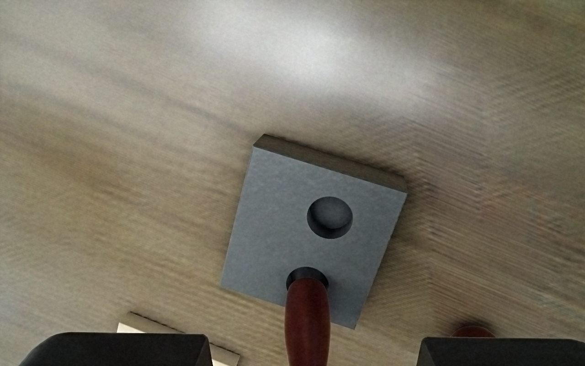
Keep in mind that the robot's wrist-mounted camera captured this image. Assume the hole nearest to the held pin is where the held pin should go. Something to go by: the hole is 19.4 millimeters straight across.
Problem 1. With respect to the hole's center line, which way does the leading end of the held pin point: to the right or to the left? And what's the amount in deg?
left, 10°

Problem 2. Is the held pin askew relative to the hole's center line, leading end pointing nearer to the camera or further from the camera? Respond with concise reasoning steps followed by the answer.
If it were straight, the held pin would be seen about 34° from end-on
It's seen about 47° from end-on
Its back end leans 47 - 34 = 13° further from the camera, so its leading end points nearer to the camera
So: nearer

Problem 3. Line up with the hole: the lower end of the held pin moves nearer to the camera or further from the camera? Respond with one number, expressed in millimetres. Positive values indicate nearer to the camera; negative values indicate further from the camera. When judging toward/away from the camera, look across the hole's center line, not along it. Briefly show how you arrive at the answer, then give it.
Leading end at x=307, y=290, hole at x=307, y=285
Gap along the axis ≈ 4.1 mm
Pushed straight in, it lands at x=308, y=285
Its miss has a component of 1.0 px nearer to the camera
Scale that way ≈ 1.91 px/mm
Offset = 1.0 / 1.91 = 0.5 mm
So: -0.5
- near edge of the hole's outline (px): x=311, y=267
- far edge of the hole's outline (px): x=303, y=303
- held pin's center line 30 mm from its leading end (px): x=307, y=349
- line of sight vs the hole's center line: 33°
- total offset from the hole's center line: 0.6 mm
